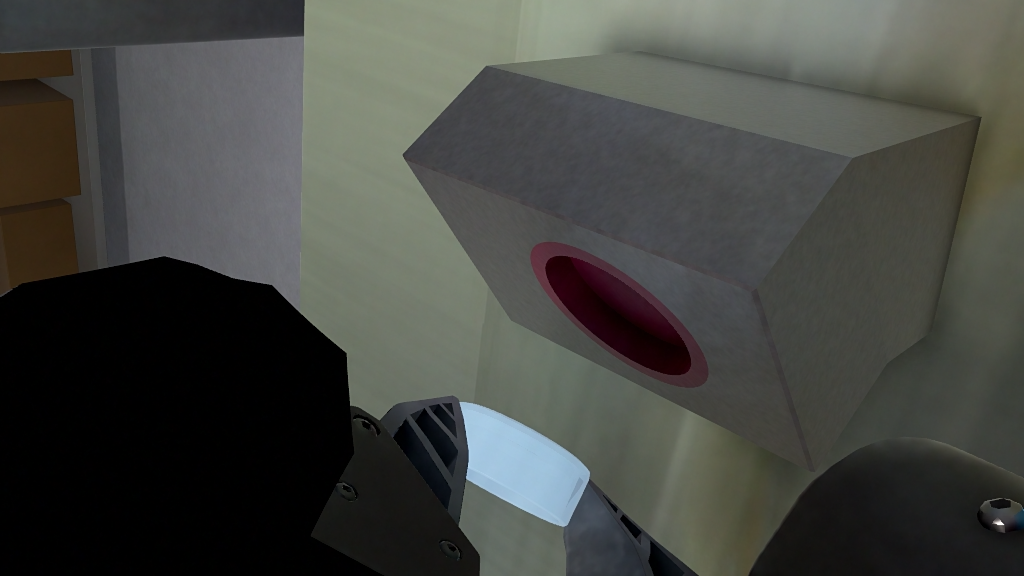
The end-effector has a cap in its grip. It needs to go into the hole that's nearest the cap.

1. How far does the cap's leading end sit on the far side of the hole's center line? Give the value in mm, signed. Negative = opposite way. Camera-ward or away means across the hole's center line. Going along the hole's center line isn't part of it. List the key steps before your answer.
Leading end at (524, 436), hole at (615, 317)
Gap along the axis ≈ 28.0 mm
Pushed straight in, it lands at (602, 337)
Its miss has a component of 24.7 px away from the camera
Scale that way ≈ 1.51 px/mm
Offset = 24.7 / 1.51 = 16.4 mm
So: +16.4

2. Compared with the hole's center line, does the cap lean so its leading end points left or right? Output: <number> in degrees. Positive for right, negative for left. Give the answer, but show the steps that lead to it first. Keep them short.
Leading end at (524, 436)
10 mm back along its center line: (502, 478)
If it were straight, that would be at (494, 473)
The difference has a component of 8.8 px right
At about 4.81 px/mm, that's 8.8 / 4.81 = 1.8 mm
Its back end leans asin(1.8 / 10) = 10° that way, so its leading end points left
So: -10

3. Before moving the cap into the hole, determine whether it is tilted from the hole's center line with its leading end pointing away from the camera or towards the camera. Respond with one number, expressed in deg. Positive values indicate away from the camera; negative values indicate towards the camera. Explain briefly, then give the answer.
If it were straight, the cap would be seen about 80° from end-on
It's seen about 82° from end-on
Its back end leans 82 - 80 = 2° away from the camera, so its leading end points towards the camera
So: -2

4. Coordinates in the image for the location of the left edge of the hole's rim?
(546, 262)

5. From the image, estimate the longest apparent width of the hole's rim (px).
178

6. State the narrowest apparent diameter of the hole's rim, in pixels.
60

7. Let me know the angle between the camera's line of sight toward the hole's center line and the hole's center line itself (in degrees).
70

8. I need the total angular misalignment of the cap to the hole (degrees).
11
